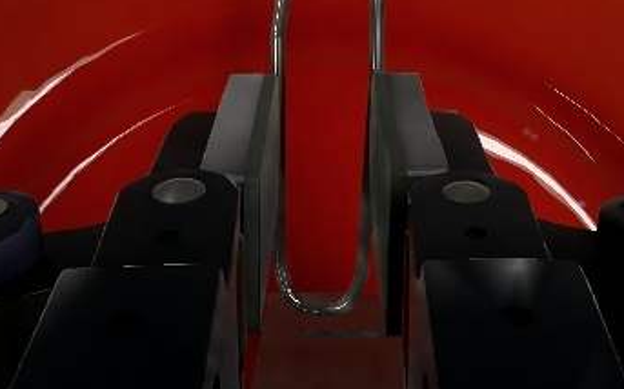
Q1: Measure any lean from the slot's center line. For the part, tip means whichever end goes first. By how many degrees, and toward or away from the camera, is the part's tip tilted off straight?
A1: 10 degrees, away from the camera.

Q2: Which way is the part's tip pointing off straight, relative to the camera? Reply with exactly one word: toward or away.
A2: away

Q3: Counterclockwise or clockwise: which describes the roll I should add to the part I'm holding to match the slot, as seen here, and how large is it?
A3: Counterclockwise, 16°.

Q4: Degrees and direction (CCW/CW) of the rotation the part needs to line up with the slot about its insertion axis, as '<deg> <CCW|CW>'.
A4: 16 CCW

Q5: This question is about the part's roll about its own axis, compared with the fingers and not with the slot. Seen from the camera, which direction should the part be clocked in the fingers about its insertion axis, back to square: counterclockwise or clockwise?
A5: counterclockwise

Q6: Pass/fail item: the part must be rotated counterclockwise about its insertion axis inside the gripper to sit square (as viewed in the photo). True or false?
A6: True

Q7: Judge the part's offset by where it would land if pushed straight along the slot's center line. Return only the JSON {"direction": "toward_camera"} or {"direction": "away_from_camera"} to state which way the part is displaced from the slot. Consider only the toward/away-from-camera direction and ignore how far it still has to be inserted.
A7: {"direction": "toward_camera"}

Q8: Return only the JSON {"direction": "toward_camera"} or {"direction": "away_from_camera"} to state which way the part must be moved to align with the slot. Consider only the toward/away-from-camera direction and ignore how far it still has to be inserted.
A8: {"direction": "away_from_camera"}

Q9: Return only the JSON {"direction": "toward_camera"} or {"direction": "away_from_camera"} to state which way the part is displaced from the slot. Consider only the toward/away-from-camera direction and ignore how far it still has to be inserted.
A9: {"direction": "toward_camera"}

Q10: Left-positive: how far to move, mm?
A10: -5.6 mm

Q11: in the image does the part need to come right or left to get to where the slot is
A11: right
